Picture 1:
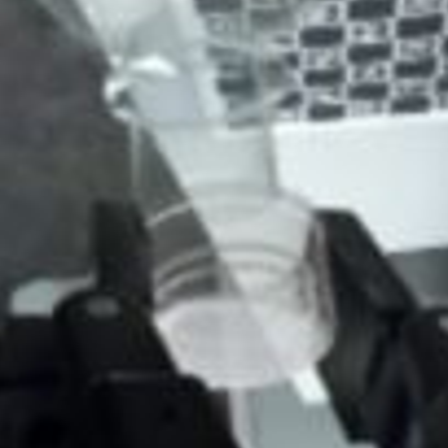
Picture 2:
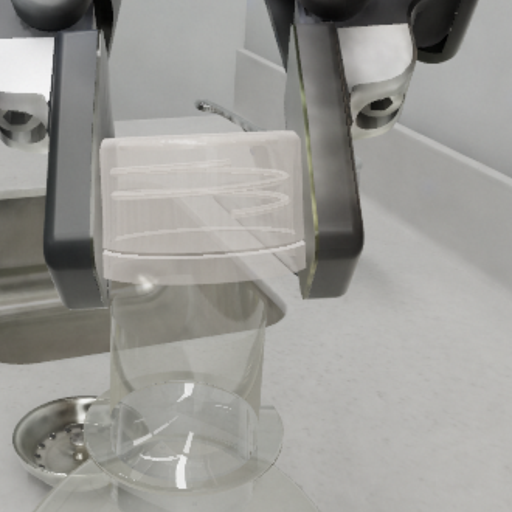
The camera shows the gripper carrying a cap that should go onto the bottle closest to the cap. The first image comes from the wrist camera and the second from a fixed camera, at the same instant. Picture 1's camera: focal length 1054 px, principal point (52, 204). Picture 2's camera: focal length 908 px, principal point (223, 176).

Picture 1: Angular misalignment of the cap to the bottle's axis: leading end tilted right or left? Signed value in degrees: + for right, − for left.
+1

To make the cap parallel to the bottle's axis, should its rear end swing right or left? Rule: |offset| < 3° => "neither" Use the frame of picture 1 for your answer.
neither

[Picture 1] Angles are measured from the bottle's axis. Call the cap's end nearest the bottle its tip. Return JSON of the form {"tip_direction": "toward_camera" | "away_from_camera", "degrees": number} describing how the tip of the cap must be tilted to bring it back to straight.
{"tip_direction": "toward_camera", "degrees": 17}

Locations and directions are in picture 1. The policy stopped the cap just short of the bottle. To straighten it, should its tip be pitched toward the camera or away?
Its tip should be pitched toward the camera.

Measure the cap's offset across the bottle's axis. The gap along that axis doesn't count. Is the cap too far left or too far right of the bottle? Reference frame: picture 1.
right
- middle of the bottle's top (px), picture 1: (197, 99)
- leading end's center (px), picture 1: (223, 238)
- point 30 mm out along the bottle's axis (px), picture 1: (213, 268)
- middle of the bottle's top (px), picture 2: (184, 415)
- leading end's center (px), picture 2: (204, 266)
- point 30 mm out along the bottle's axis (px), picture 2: (192, 238)
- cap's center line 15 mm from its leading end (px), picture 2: (199, 165)
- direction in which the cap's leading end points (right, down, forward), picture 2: [0.04, 1.00, 0.05]
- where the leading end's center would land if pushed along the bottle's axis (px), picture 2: (197, 413)
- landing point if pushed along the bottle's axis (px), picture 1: (209, 97)

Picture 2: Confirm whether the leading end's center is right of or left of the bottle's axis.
right

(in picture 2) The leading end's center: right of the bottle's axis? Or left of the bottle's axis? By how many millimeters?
right, 2.0 mm
